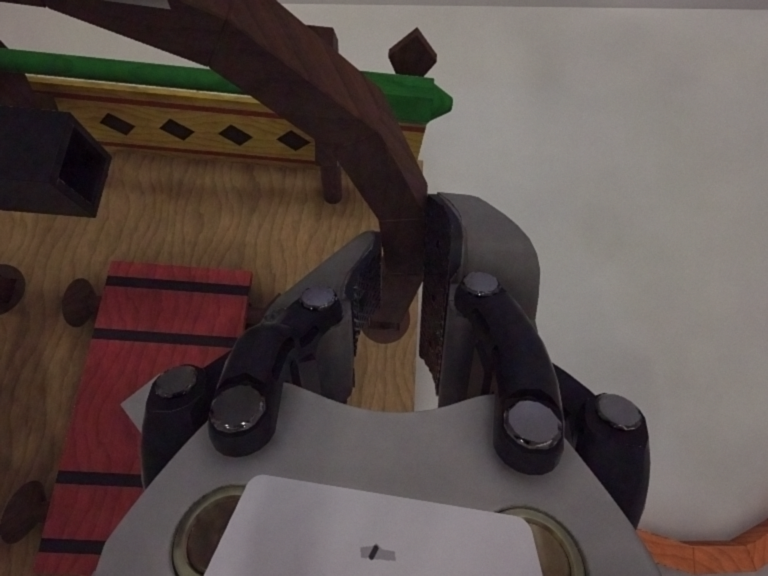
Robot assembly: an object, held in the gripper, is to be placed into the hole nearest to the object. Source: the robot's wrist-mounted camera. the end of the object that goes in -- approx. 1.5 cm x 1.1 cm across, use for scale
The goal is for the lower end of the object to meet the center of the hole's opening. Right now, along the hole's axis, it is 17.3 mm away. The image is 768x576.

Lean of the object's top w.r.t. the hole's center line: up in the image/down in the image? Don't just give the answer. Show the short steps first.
Lower end at (386, 313)
50 mm back along its center line: (399, 276)
If it were straight, that would be at (396, 285)
The difference has a component of 9.1 px up in the image
At about 2.47 px/mm, that's 9.1 / 2.47 = 3.7 mm
Its top leans asin(3.7 / 50) = 4° that way, so its lower end points down in the image
Answer: up
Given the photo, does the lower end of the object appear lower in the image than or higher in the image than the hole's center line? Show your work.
Lower end at (386, 313), hole at (384, 317)
Gap along the axis ≈ 17.3 mm
Pushed straight in, it lands at (383, 320)
Its miss has a component of 2.7 px down in the image
Scale that way ≈ 1.83 px/mm
Offset = 2.7 / 1.83 = 1.5 mm
Answer: lower
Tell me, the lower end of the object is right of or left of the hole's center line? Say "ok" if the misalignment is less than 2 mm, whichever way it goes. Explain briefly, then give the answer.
Lower end at (386, 313), hole at (384, 317)
Gap along the axis ≈ 17.3 mm
Pushed straight in, it lands at (383, 320)
Its miss has a component of 0.6 px left
Scale that way ≈ 1.86 px/mm
Offset = 0.6 / 1.86 = 0.3 mm
Answer: ok
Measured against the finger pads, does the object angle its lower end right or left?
left
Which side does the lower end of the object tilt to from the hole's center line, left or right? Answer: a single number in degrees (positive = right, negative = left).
-1
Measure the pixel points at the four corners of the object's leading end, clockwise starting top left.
(373, 303), (400, 305), (399, 323), (372, 321)
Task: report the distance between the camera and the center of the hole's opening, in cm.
23.1 cm
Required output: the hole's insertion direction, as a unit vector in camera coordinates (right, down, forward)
[-0.07, 0.28, 0.96]
